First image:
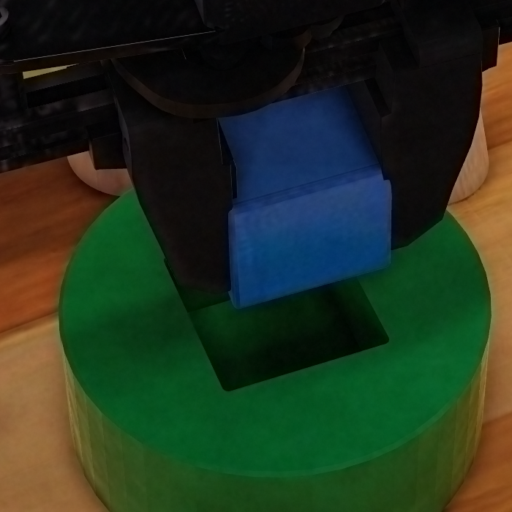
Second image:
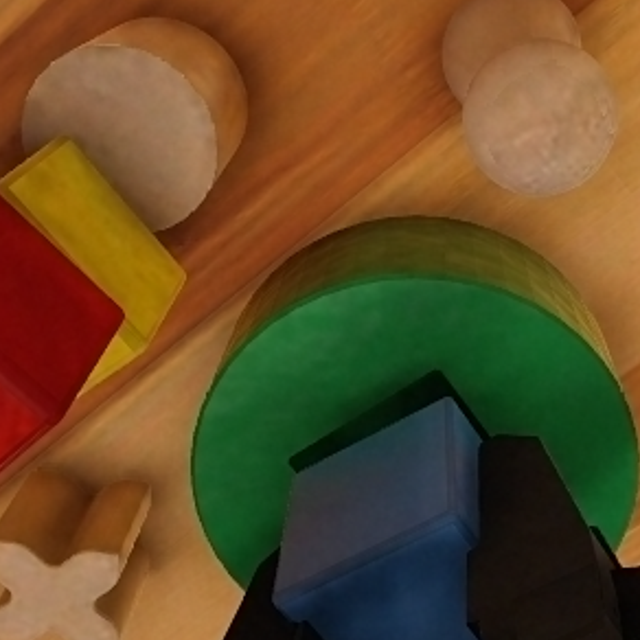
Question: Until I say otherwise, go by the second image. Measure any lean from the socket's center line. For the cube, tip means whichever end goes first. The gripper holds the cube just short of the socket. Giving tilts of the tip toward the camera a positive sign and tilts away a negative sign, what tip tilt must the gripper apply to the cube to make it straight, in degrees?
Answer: -5°
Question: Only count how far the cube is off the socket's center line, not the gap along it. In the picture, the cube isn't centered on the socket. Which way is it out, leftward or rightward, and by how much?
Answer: Rightward, 0.8 mm
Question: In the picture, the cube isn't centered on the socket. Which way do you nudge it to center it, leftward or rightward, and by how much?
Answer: Leftward, 0.8 mm
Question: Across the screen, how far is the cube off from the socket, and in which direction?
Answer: 0.8 mm to the right
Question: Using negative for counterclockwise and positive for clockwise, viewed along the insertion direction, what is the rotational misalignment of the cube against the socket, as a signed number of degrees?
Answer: +3°
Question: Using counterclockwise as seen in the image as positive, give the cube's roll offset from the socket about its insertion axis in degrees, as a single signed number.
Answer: -3
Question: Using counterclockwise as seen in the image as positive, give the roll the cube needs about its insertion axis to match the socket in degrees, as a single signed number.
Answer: 3
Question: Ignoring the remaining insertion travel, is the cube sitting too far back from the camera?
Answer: No.
